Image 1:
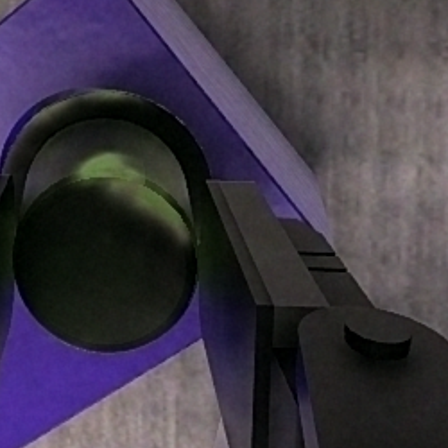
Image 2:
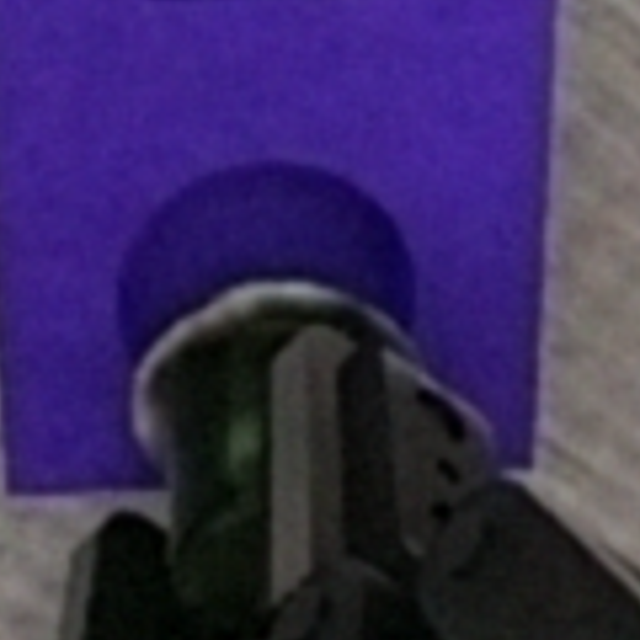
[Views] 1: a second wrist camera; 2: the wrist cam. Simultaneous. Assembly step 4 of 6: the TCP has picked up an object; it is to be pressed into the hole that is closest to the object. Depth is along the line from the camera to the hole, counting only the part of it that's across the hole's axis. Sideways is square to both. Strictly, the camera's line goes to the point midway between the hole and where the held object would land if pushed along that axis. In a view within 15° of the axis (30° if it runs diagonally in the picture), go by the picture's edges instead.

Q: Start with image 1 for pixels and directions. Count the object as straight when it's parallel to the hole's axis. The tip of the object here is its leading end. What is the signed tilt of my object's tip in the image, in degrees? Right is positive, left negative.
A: -8°
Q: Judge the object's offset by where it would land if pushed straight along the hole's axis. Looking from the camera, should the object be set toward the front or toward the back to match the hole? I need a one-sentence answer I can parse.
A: It should be set toward the back.
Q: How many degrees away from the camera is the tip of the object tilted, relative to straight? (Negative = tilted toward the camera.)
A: 8°
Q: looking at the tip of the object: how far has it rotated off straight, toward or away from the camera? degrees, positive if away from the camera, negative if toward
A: +8°
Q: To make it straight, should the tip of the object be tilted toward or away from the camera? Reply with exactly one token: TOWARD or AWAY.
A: TOWARD
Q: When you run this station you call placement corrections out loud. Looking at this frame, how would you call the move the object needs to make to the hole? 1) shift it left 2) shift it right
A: 1
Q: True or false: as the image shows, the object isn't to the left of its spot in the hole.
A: True
